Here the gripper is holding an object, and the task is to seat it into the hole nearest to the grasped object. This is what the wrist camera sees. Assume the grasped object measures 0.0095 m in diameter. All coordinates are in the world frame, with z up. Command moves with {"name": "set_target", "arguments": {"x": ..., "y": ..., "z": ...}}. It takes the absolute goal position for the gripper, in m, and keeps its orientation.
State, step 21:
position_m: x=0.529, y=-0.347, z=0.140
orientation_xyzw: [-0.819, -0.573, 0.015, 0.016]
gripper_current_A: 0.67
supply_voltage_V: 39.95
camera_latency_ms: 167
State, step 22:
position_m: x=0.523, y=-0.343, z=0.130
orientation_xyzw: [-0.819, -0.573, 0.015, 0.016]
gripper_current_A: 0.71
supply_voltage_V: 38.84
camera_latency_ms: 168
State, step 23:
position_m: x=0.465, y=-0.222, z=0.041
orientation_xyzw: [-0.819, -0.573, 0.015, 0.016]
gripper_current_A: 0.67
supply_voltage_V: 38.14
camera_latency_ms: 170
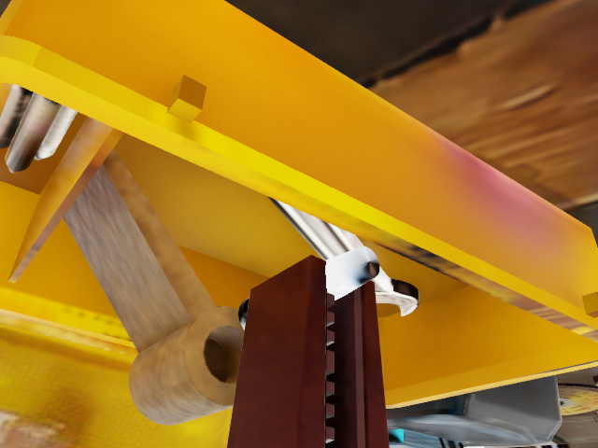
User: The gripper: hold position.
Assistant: {"name": "set_target", "arguments": {"x": 0.465, "y": -0.222, "z": 0.041}}

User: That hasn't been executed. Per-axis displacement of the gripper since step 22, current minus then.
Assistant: x=-0.058, y=0.121, z=-0.089
